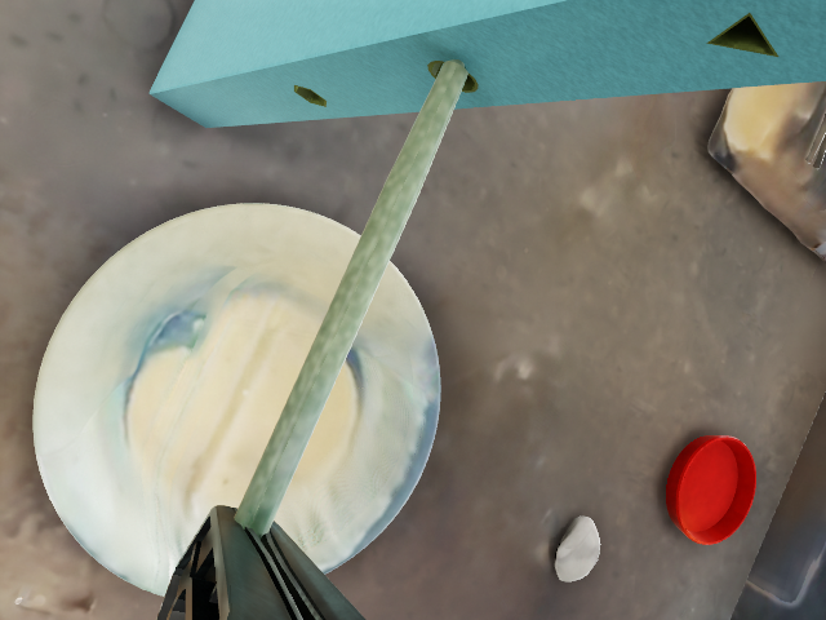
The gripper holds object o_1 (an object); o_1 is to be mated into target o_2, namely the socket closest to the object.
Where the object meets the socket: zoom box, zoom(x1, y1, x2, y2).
zoom(290, 0, 550, 260)
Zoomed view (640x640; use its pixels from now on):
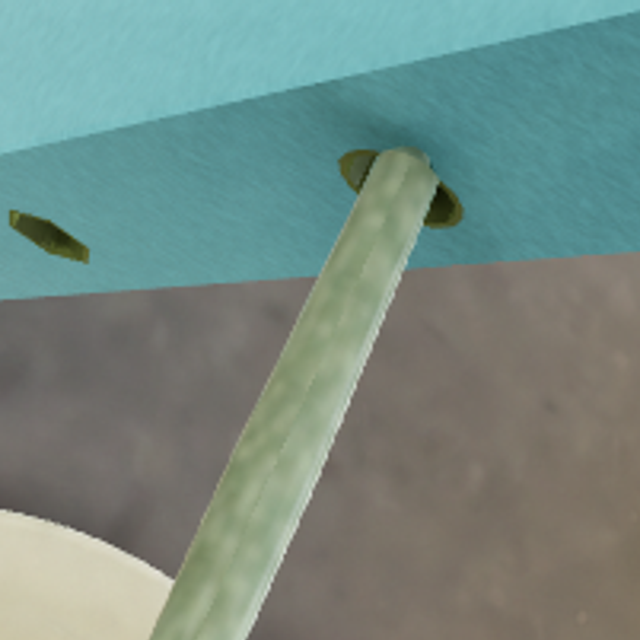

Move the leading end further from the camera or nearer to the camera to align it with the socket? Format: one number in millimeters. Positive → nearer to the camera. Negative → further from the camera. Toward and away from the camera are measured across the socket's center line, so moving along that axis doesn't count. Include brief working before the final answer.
Leading end at (414, 155), socket at (400, 190)
Gap along the axis ≈ 0.3 mm
Pushed straight in, it lands at (416, 151)
Its miss has a component of 41.6 px nearer to the camera
Scale that way ≈ 6.93 px/mm
Offset = 41.6 / 6.93 = 6.0 mm
Answer: -6.0
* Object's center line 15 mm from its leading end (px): (314, 378)
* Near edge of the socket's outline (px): (411, 166)
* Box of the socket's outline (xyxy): [346, 154, 455, 223]
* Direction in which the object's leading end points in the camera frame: [0.40, -0.91, 0.08]
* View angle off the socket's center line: 67 degrees
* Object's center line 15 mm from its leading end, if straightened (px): (314, 378)
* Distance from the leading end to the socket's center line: 6.0 mm
